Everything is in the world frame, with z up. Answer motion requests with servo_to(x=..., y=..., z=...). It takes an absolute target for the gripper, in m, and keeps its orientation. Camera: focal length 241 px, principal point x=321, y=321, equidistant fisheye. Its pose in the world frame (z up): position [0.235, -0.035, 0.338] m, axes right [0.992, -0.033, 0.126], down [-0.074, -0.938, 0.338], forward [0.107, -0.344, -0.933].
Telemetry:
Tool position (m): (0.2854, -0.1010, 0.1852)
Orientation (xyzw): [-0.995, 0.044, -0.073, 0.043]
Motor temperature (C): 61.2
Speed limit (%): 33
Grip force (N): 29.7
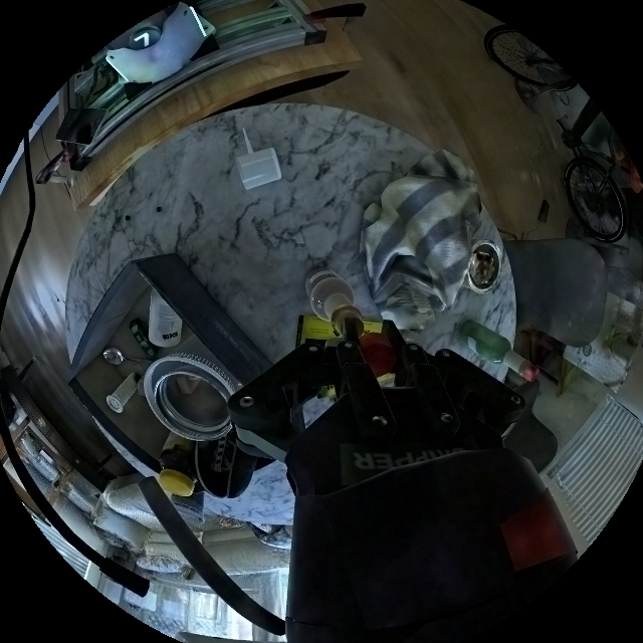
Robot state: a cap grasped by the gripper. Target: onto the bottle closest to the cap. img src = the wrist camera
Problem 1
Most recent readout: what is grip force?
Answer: 29.7 N

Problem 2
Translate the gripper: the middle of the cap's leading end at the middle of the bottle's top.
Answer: servo_to(x=0.2809, y=-0.1004, z=0.1517)
